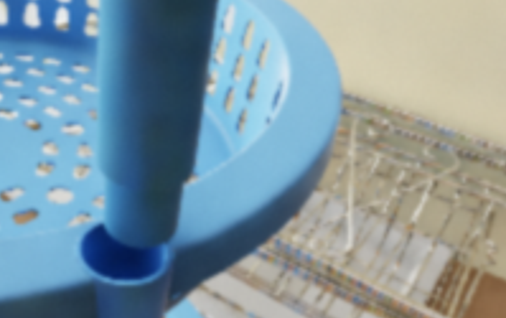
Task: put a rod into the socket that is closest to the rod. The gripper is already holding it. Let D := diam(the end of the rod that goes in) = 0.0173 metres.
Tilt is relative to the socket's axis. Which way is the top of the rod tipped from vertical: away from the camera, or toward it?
toward
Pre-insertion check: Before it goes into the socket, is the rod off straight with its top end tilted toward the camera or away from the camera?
Its top end is tilted 3° toward the camera.
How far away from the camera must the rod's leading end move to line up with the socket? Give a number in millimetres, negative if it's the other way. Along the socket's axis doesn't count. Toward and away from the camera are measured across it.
-5
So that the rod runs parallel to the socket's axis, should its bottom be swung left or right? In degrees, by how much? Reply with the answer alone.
1 deg left
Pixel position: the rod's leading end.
(140, 222)
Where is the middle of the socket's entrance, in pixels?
(124, 248)
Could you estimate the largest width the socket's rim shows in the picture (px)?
85
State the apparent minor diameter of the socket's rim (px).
59
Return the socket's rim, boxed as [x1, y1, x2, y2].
[81, 221, 166, 280]
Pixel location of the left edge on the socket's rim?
(81, 244)
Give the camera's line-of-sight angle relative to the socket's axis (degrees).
47
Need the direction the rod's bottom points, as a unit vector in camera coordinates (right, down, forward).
[-0.04, 0.81, 0.59]
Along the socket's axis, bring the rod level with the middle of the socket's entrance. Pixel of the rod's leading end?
(139, 236)
